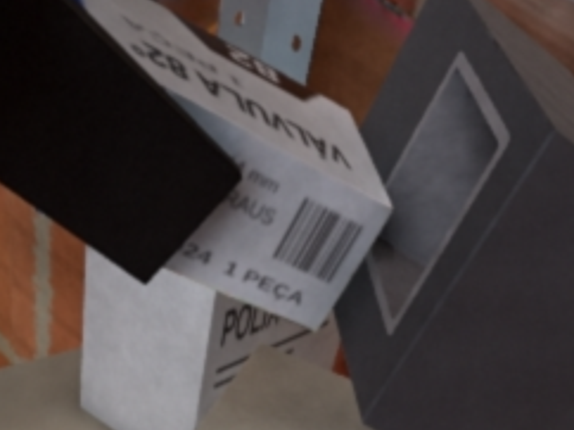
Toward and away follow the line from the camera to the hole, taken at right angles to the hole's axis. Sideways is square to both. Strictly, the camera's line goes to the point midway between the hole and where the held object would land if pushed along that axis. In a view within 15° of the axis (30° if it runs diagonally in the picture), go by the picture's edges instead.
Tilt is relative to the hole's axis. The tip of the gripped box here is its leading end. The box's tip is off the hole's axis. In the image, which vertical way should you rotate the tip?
Down

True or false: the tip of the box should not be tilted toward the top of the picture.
True

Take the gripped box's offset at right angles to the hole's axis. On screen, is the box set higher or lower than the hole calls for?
lower

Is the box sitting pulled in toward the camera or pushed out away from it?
Pushed out away from the camera, 25 mm.

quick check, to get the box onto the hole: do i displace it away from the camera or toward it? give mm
toward the camera, 25 mm

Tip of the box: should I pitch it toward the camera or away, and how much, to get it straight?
Toward, 13°

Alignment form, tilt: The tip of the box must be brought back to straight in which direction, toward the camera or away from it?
The tip must be brought back 13° toward the camera.

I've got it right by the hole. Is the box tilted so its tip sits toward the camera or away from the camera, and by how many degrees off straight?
Tip away from the camera, 13°

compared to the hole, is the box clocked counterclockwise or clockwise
clockwise

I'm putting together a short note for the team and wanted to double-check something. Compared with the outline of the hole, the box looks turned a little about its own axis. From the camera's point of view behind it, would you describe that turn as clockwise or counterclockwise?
Clockwise

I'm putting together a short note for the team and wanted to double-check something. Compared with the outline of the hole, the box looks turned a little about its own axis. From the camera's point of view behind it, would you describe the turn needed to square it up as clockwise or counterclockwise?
Counterclockwise
